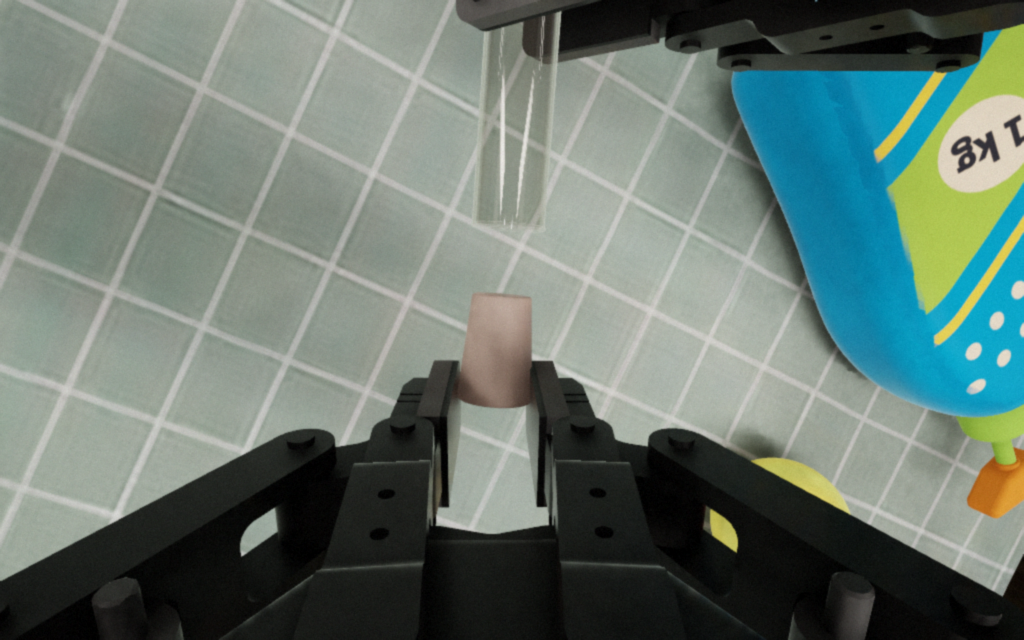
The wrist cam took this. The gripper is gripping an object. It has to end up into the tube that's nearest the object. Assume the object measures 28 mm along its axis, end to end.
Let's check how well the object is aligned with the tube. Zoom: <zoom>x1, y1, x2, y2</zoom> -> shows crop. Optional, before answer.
<zoom>340, 160, 630, 450</zoom>
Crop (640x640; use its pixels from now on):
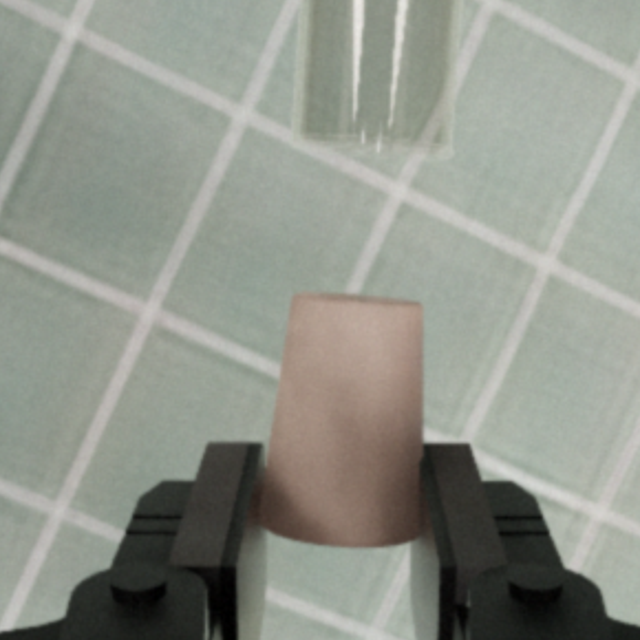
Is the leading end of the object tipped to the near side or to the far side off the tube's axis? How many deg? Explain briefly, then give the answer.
If it were straight, the object would be seen about 94° from end-on
It's seen about 93° from end-on
Its tail end leans 94 - 93 = 1° to the near side, so its leading end points to the far side
So: 1 degree to the far side
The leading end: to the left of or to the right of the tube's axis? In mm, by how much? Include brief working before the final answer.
Leading end at x=357, y=297, tube at x=370, y=152
Gap along the axis ≈ 17.0 mm
Pushed straight in, it lands at x=368, y=150
Its miss has a component of 2.6 px left
Scale that way ≈ 8.55 px/mm
Offset = 2.6 / 8.55 = 0.3 mm
So: 0.3 mm left
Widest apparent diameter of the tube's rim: 142 px
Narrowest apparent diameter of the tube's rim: 8 px
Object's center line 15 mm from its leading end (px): x=348, y=424
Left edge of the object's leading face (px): x=291, y=292
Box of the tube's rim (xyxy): [299, 146, 441, 158]
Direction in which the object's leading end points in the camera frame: [0.08, -0.99, -0.09]
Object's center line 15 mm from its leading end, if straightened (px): x=348, y=424
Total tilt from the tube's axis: 1 degree
